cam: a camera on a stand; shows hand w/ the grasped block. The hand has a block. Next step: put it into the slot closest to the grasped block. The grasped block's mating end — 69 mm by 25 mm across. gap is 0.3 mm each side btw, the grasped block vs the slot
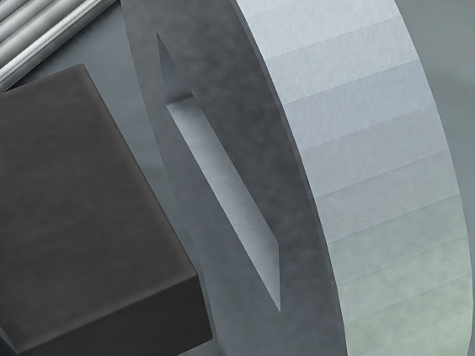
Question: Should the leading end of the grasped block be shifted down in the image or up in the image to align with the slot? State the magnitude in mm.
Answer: up, 0.7 mm
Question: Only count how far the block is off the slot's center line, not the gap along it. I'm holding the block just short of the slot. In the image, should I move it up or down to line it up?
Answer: up
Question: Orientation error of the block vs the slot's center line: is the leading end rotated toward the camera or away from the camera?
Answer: toward
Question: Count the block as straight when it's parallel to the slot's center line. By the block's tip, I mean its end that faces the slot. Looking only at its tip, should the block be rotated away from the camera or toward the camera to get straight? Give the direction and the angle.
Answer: Away from the camera, 2°
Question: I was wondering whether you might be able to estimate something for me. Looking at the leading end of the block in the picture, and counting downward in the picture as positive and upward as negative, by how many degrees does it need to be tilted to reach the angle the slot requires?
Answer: +3°
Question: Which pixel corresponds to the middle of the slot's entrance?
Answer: (216, 167)
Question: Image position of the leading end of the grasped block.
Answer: (146, 195)
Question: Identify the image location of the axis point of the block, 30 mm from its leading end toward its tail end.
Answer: (18, 248)
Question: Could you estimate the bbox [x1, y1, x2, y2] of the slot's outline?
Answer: [156, 31, 280, 313]
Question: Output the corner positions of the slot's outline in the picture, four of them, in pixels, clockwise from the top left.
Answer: (156, 31), (278, 243), (280, 313), (166, 105)
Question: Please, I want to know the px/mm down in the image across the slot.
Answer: 4.4
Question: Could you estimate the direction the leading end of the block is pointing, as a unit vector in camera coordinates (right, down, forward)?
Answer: [0.89, -0.39, 0.25]
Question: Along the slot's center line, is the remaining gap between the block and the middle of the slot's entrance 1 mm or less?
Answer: no
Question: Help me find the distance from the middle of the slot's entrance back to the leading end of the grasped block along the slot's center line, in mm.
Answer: 17.1 mm
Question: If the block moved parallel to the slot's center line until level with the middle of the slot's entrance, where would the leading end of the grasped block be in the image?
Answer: (216, 170)
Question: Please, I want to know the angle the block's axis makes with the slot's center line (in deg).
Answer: 4°
